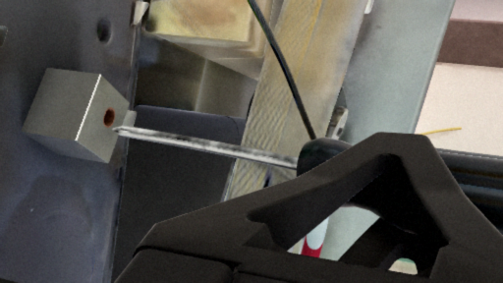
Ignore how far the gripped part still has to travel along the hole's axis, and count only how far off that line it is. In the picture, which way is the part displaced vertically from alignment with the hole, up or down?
Down

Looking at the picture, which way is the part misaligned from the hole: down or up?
Down

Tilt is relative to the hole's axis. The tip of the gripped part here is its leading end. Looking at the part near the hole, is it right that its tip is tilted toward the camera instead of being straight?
No
